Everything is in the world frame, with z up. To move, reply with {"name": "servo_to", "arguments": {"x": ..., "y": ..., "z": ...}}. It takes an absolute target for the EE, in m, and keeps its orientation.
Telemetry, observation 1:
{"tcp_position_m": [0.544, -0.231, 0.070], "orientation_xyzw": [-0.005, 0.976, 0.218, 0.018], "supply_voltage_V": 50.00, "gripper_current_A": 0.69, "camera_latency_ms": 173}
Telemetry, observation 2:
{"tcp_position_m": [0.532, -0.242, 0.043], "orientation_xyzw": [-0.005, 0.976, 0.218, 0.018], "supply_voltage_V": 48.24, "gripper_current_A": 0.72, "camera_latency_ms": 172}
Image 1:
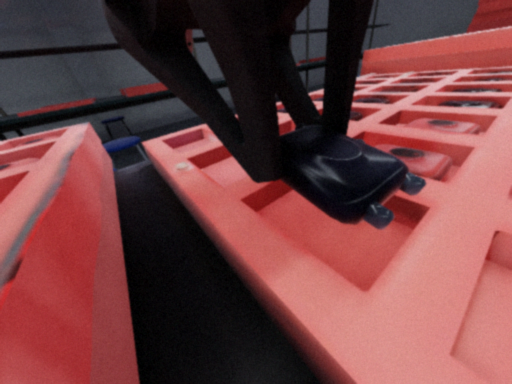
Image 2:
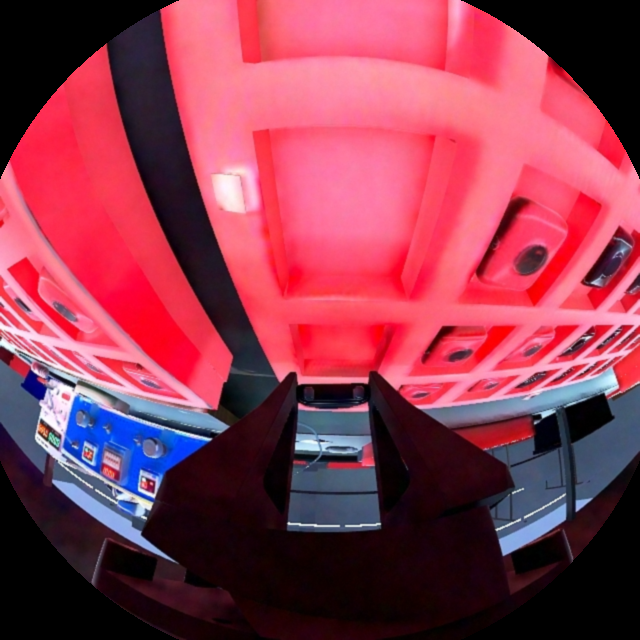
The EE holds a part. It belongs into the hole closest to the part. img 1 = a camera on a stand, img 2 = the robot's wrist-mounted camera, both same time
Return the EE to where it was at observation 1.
{"name": "servo_to", "arguments": {"x": 0.544, "y": -0.231, "z": 0.070}}
